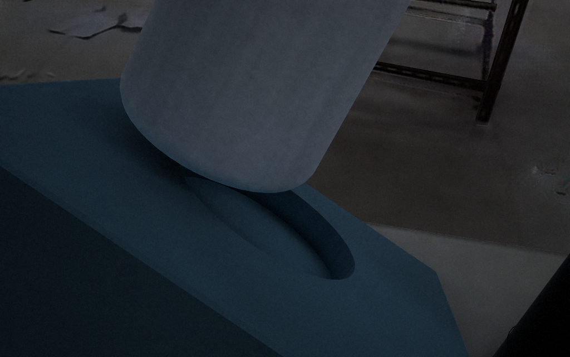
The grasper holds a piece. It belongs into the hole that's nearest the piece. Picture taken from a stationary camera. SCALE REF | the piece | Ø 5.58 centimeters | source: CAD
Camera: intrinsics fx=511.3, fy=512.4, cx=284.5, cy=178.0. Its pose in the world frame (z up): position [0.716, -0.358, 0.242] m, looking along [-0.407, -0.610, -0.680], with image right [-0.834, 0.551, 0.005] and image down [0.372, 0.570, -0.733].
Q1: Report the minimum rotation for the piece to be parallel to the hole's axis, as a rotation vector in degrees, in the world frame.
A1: [6, -12, 5]
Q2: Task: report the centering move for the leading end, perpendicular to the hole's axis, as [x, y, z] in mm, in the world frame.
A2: [-14.0, 15.9, -12.0]
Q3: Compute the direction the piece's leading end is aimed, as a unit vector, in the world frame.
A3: [0.47, -0.13, -0.87]
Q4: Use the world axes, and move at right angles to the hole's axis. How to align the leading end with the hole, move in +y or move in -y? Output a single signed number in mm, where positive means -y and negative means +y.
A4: -15.9
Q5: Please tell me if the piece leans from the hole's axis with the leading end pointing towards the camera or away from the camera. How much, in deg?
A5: Away, 13.9°
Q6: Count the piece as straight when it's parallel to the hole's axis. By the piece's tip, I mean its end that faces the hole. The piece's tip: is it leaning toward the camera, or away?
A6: away
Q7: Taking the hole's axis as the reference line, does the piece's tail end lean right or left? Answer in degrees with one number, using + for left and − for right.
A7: 2.9
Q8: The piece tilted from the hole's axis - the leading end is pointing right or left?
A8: Right
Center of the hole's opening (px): (270, 209)
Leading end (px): (218, 129)
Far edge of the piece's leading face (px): (244, 99)
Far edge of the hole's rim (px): (279, 182)
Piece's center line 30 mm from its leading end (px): (268, 31)
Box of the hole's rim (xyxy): [179, 149, 354, 279]
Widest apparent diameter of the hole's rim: 208 px
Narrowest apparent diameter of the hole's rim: 67 px
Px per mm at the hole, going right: 3.5
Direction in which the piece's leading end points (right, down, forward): [-0.47, 0.74, 0.48]
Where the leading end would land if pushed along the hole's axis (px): (196, 164)
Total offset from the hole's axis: 24.3 mm
